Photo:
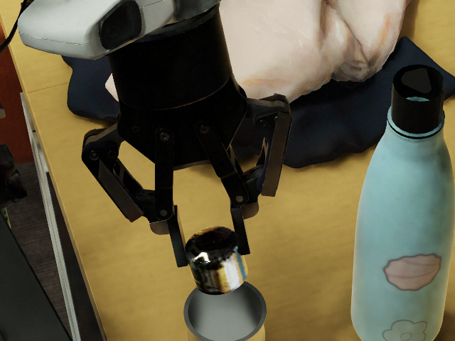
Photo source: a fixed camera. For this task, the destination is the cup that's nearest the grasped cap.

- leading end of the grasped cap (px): [221, 276]
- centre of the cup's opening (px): [225, 311]
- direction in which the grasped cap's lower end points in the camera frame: [0.22, 0.77, 0.60]
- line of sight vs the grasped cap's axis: 49 degrees
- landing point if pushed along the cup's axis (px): [222, 304]
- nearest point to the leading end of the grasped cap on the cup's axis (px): [223, 283]
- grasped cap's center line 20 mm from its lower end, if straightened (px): [219, 258]
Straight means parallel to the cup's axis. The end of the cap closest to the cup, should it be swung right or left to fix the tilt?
It should be swung left.
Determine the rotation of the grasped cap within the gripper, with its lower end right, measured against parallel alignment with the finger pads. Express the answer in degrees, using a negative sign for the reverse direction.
2
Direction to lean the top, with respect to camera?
Toward the camera.
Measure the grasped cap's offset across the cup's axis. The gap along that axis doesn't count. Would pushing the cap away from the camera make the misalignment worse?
Yes
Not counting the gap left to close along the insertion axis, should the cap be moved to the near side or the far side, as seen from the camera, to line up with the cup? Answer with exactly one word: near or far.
near
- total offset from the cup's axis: 6.4 mm
